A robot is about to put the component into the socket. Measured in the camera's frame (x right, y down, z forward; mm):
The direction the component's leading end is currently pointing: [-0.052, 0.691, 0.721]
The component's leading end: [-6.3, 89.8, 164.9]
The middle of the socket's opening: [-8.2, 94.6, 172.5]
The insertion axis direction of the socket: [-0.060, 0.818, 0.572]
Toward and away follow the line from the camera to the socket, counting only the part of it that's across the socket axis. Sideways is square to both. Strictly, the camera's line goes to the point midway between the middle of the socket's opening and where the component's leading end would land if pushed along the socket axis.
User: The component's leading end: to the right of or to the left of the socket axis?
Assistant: right

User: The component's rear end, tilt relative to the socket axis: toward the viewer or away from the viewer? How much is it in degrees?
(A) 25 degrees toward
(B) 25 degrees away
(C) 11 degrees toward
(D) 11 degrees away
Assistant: C

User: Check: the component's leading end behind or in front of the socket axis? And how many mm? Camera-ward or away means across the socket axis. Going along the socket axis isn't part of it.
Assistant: in front, 3.4 mm
